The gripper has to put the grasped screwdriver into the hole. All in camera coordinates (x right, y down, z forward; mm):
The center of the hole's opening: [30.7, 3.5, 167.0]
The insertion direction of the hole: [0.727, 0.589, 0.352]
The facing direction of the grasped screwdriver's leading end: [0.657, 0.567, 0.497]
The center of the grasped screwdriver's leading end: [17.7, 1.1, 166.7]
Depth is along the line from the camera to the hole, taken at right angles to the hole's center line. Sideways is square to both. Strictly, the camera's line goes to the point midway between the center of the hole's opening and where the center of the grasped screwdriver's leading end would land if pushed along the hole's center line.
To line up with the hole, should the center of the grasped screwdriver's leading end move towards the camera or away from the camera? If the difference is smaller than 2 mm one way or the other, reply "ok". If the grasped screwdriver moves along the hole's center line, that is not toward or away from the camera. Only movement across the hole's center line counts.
Towards

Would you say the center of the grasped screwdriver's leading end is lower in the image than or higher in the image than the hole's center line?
Lower

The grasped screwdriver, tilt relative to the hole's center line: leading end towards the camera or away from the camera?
Away
